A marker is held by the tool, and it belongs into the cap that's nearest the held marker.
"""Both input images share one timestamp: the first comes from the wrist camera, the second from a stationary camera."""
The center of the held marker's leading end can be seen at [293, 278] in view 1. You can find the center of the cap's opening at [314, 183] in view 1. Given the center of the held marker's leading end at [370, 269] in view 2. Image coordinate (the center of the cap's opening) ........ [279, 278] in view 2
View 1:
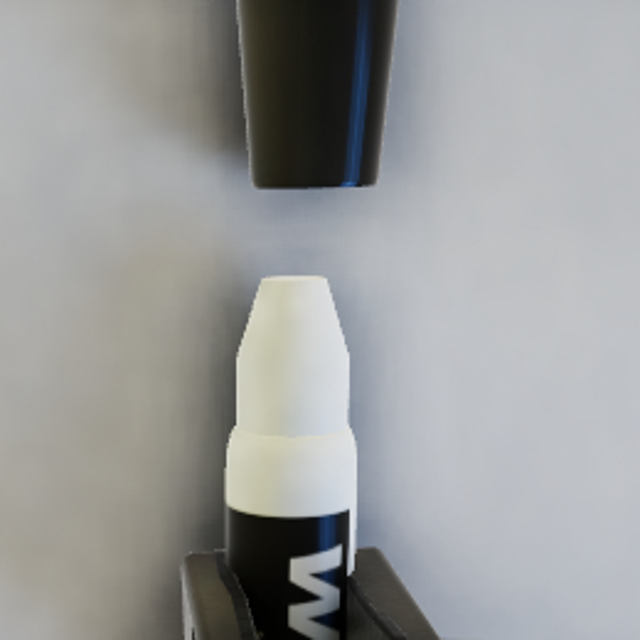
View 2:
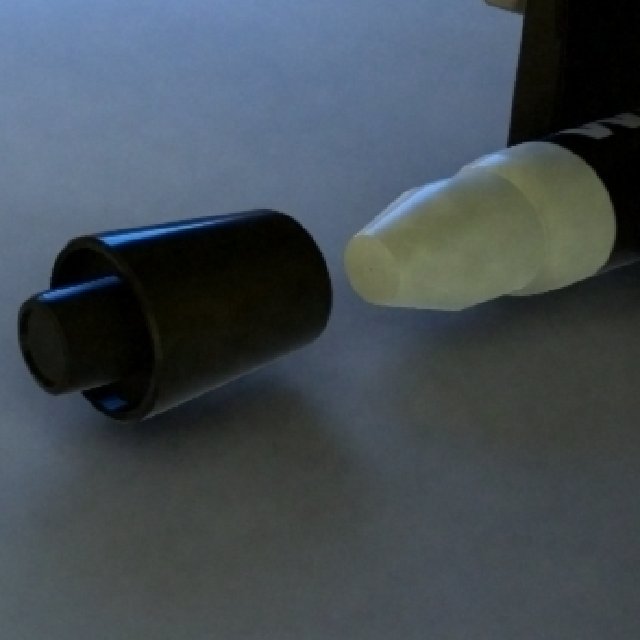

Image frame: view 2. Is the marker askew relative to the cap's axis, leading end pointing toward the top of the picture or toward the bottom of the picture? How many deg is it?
Down, 1°
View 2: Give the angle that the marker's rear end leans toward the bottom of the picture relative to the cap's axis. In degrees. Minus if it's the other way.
-1
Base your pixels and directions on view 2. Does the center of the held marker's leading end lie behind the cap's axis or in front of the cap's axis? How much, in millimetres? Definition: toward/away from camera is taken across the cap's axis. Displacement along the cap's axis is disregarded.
In front, 1.4 mm
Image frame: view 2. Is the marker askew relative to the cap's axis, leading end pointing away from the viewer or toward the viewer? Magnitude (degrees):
Away, 1°
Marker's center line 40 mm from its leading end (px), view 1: [288, 581]
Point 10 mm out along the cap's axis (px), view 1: [312, 268]
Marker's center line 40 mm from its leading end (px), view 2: [612, 191]
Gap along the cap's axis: 11.2 mm
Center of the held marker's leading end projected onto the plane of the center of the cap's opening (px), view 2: [293, 292]
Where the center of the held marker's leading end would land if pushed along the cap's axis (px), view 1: [295, 184]
